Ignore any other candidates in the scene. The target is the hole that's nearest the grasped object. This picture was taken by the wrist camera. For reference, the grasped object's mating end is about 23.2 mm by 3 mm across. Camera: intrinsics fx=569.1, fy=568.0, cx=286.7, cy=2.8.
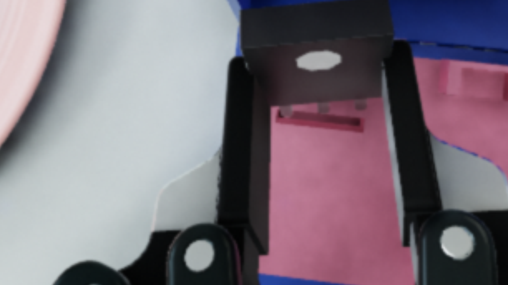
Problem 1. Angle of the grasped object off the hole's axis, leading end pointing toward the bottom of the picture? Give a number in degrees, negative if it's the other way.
+25
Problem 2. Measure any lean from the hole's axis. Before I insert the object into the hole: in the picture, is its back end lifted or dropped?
Lifted
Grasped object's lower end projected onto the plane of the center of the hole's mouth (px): (323, 111)
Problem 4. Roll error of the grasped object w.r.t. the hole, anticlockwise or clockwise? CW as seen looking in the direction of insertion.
Anticlockwise
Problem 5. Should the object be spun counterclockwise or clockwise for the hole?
Clockwise
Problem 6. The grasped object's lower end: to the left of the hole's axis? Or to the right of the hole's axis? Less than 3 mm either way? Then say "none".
none
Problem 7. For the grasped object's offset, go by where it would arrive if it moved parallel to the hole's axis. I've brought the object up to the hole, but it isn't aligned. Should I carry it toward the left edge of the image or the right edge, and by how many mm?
The left edge, 1.2 mm
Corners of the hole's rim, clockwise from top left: (276, 108), (364, 118), (363, 133), (275, 123)
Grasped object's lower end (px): (324, 112)
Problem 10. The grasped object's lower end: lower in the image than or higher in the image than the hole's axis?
Higher
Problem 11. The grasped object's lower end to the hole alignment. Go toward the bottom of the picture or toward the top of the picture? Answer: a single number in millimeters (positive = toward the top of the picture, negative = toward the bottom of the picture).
-2.5
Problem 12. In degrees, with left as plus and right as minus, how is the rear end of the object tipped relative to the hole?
+3°
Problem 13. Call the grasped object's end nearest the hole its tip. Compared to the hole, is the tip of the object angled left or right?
Right.
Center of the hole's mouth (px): (319, 120)
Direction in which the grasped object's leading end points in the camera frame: [0.09, 0.50, 0.86]
